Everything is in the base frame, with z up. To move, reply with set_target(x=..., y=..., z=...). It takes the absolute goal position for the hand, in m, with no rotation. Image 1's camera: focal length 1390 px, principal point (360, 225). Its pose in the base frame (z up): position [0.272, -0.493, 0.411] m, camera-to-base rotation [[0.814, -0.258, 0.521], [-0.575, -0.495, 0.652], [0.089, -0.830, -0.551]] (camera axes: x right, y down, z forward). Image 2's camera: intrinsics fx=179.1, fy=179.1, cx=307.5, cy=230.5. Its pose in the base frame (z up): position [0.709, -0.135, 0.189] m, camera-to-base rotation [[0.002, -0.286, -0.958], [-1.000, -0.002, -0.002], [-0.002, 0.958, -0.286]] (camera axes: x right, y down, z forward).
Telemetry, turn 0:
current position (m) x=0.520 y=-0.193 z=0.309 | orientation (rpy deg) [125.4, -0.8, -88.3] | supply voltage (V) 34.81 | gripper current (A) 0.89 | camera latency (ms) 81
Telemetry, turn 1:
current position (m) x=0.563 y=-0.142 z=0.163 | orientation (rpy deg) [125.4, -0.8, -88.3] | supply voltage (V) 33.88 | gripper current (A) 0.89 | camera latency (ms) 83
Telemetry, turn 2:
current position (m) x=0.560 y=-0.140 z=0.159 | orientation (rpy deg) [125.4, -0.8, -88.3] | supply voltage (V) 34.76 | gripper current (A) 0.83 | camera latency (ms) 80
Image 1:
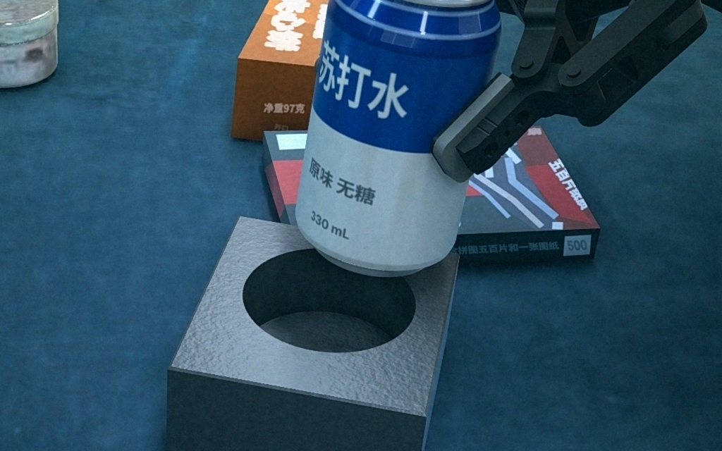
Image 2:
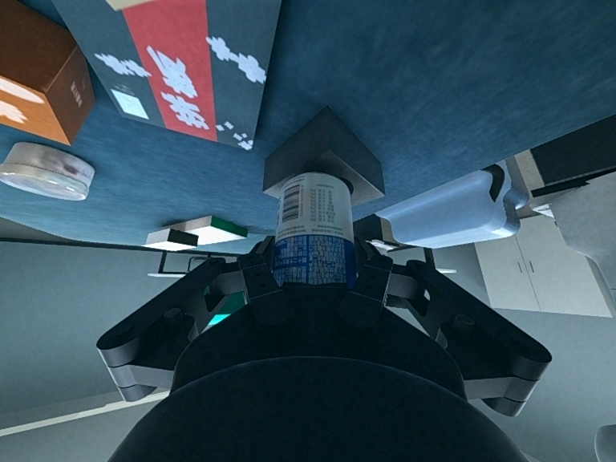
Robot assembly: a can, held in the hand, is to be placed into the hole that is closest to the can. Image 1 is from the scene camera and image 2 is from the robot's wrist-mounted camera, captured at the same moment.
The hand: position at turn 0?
x=0.520 y=-0.193 z=0.309
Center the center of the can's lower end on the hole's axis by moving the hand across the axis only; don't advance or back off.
set_target(x=0.534, y=-0.150, z=0.159)
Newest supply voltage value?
34.76 V
